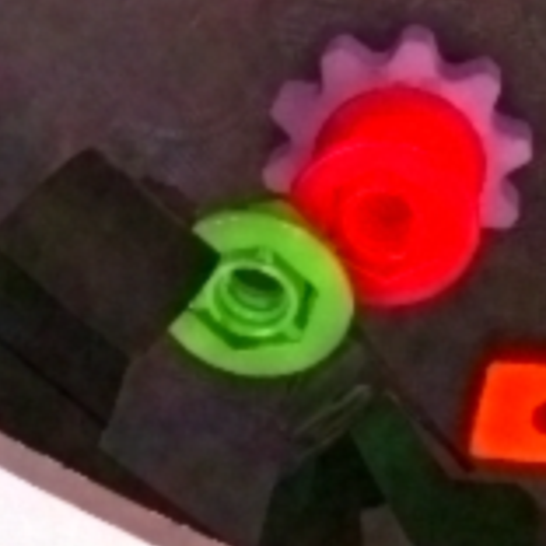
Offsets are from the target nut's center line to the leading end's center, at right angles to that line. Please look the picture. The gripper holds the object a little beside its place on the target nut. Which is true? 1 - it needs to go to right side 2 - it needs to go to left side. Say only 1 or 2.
1
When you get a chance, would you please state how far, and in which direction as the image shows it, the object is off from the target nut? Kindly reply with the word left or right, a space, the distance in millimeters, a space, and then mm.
left 18 mm
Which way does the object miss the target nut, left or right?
left
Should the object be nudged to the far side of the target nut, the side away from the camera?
No
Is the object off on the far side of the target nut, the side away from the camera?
Yes
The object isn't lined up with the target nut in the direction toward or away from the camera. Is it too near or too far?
Too far
